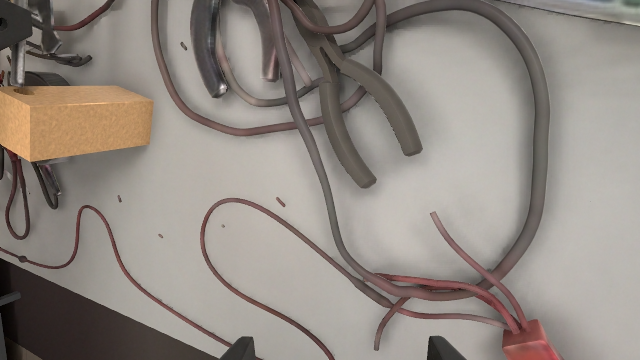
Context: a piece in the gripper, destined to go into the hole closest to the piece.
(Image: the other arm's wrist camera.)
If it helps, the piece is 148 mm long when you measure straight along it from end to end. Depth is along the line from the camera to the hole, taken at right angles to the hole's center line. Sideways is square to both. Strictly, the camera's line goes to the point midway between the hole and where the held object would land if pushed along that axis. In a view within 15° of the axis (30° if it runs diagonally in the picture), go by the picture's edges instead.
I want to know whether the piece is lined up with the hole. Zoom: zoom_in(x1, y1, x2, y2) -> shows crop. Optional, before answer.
zoom_in(0, 20, 100, 120)
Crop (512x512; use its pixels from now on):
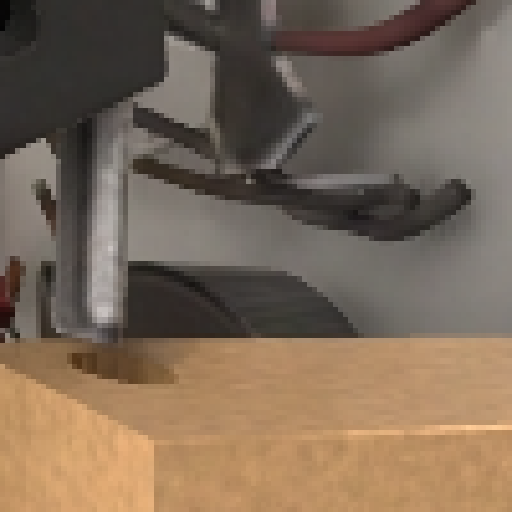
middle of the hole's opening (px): (123, 368)
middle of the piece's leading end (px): (87, 345)
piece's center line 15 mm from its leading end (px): (92, 218)
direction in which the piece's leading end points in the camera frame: [-0.24, 0.93, 0.29]
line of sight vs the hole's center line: 76°
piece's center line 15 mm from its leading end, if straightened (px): (86, 218)
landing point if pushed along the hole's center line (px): (87, 364)
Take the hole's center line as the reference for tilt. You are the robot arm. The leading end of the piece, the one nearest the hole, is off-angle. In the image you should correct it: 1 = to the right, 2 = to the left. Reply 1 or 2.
1
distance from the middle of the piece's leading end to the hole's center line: 4 mm
